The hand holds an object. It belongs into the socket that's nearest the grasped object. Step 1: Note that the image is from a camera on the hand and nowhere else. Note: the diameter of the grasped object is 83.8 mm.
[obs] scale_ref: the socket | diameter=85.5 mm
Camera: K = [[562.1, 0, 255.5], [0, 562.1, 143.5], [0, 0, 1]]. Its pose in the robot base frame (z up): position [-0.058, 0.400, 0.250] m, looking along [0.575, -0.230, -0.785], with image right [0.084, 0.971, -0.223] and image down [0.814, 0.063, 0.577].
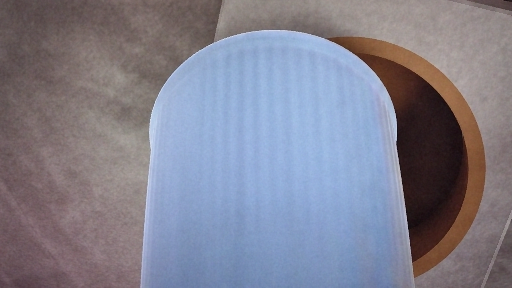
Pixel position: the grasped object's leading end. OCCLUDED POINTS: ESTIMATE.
x=272, y=142
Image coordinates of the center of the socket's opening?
x=345, y=168
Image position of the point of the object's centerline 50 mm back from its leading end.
x=275, y=250
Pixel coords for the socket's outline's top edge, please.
x=349, y=52
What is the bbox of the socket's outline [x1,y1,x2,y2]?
[236, 52, 468, 275]
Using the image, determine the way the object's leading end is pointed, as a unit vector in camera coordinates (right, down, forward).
[0.01, -0.59, 0.81]
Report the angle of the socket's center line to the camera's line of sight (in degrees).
16.8°
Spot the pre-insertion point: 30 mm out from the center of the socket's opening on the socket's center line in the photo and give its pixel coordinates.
x=332, y=192
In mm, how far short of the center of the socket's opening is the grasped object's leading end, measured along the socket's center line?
20.9 mm
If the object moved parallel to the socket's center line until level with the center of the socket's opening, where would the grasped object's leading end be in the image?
x=287, y=131
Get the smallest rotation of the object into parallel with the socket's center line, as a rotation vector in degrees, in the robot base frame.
[15, -23, 5]
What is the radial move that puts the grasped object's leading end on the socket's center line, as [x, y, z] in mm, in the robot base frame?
[11.2, 22.5, 6.1]
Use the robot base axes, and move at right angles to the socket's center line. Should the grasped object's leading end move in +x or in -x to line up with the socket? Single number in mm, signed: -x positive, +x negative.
-11.2
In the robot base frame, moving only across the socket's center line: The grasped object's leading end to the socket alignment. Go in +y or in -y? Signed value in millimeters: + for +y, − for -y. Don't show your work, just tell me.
22.5
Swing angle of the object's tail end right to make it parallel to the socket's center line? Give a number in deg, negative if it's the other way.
-15.1
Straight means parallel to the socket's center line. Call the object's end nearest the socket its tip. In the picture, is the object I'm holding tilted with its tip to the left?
Yes
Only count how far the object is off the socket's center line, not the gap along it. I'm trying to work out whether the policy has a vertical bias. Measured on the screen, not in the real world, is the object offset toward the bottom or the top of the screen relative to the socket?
Top
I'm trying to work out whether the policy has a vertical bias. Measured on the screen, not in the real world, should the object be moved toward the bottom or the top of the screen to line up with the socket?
Bottom
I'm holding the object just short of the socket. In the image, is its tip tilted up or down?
Up
